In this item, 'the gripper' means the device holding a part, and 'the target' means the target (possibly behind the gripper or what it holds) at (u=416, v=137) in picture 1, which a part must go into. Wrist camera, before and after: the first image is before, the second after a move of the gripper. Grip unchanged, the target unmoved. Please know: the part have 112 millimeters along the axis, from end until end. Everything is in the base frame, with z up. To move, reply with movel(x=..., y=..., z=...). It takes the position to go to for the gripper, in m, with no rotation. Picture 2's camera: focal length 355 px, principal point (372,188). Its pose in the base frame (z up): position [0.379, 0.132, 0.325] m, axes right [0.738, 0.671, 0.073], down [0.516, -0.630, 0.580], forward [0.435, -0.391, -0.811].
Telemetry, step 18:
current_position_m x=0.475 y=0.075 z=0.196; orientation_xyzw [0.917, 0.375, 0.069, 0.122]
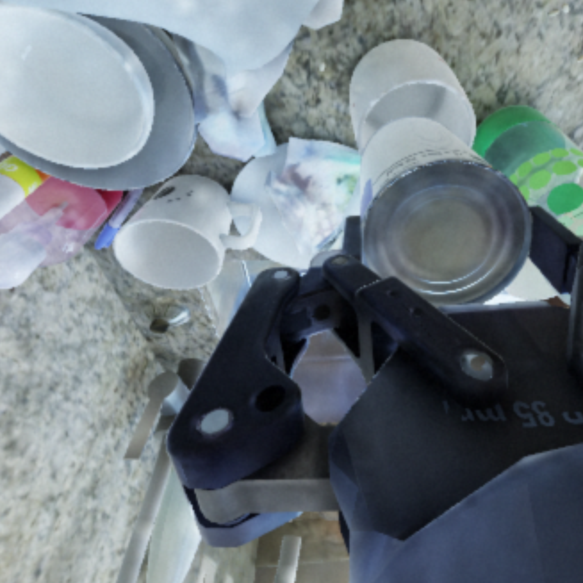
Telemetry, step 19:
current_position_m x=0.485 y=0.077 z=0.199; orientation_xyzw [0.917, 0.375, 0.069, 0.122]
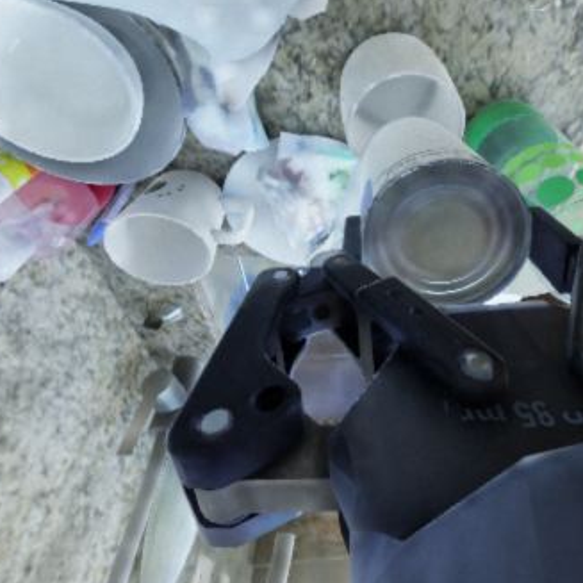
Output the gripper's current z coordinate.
0.199 m
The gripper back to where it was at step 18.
movel(x=0.475, y=0.075, z=0.196)
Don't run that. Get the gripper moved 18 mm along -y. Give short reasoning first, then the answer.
Now at x=0.485 y=0.077 z=0.199
Move by x=0.000 y=-0.018 z=0.000
x: 0.485 + 0.000 = 0.485
y: 0.077 - 0.018 = 0.059
z: 0.199 + 0.000 = 0.199
=> movel(x=0.485, y=0.059, z=0.199)
